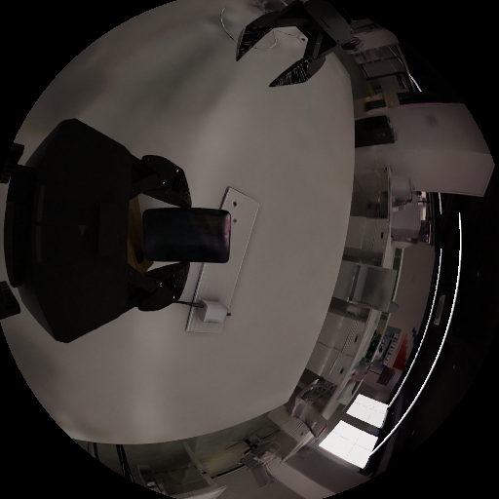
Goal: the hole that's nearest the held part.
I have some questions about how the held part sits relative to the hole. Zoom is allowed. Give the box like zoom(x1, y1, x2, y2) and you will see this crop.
zoom(110, 160, 280, 330)
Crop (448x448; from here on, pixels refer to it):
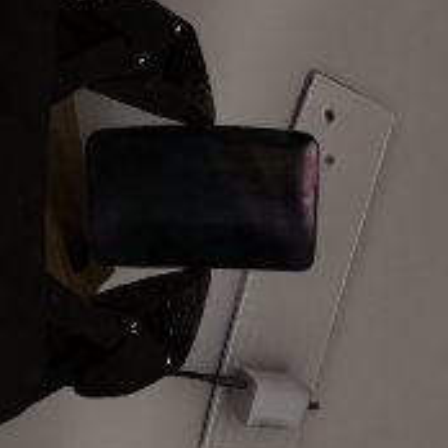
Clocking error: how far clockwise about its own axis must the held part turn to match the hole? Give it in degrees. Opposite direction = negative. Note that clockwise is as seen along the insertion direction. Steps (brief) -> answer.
Across its leading end, its midline runs from [88, 135] to [92, 253]
Matched to the hole, that would run from [88, 135] to [92, 253]
So it's rolled about 0°
Answer: 0
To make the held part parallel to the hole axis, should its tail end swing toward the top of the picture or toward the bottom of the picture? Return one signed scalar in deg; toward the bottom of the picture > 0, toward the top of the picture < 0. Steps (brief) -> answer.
Leading end at [89, 195]
50 mm back along its center line: [193, 197]
If it were straight, that would be at [191, 170]
The difference has a component of 27.3 px toward the bottom of the picture
At about 2.29 px/mm, that's 27.3 / 2.29 = 11.9 mm
Its tail end leans asin(11.9 / 50) = 14° that way, so its leading end points toward the top of the picture
Answer: -14
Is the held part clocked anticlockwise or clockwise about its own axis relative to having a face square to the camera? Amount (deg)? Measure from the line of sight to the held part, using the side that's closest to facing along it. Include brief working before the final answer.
Across its leading end, its midline runs from [88, 135] to [92, 253]
Square to the camera, that would run from [92, 136] to [88, 255]
So it's rolled about 10° anticlockwise
Answer: Anticlockwise, 10°
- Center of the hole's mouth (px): [64, 200]
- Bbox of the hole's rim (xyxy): [39, 128, 90, 272]
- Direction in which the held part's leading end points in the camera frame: [-0.99, -0.03, -0.17]
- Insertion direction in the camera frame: [-0.97, 0.21, -0.15]
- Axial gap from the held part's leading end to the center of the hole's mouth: 13.3 mm
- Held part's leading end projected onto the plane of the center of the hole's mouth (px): [64, 202]
